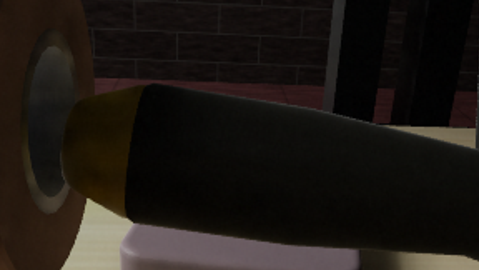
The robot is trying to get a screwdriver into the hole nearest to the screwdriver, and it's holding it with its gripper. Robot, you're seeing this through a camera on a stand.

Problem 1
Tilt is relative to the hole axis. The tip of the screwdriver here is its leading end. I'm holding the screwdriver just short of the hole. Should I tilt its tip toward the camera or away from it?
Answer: Away from the camera.
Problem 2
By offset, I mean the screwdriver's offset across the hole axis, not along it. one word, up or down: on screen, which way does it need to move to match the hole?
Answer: up
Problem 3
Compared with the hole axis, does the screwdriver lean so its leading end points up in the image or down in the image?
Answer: Up
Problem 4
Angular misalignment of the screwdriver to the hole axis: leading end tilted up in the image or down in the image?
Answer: Up
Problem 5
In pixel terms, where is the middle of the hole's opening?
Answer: (54, 122)
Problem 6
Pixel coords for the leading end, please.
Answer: (65, 141)
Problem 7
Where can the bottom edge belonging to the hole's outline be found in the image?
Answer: (52, 197)
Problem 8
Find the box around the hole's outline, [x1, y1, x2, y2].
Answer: [27, 45, 76, 197]
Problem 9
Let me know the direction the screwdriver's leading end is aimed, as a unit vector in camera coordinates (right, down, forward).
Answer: [-0.99, -0.15, -0.08]
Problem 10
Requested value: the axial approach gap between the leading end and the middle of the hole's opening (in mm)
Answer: 1.5 mm
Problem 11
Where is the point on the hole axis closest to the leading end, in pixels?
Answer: (64, 123)
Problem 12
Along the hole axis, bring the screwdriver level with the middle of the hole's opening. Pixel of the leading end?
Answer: (55, 140)
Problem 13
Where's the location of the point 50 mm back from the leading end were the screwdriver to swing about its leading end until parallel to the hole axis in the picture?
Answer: (369, 157)
